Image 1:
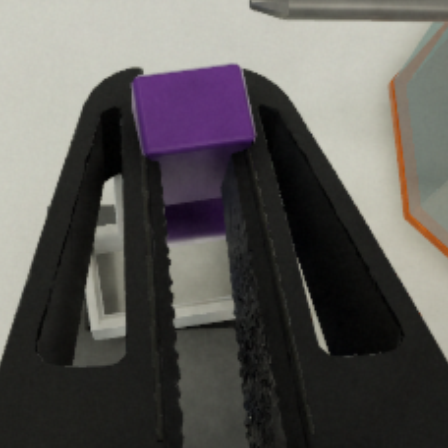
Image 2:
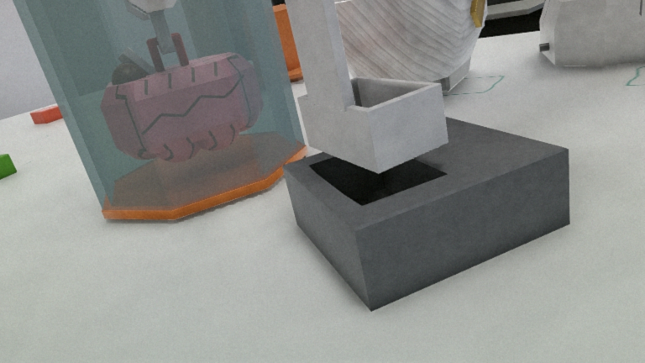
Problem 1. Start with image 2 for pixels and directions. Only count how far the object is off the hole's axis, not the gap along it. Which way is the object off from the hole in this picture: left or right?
right
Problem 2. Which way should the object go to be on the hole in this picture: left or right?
left
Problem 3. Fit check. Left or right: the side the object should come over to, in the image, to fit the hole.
Left
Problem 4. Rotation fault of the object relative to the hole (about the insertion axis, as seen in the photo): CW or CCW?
CCW
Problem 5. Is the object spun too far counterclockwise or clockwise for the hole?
Counterclockwise
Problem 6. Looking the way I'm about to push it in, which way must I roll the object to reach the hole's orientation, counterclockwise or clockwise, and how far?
Clockwise, 7°.
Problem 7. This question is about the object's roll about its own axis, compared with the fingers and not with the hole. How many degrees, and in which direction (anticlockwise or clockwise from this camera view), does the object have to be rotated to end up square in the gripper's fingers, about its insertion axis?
7°, clockwise
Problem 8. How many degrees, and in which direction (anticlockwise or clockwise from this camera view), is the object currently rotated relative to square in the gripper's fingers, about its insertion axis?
7°, anticlockwise
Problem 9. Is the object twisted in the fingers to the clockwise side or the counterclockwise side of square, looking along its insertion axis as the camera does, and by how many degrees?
the counterclockwise side, 7 degrees
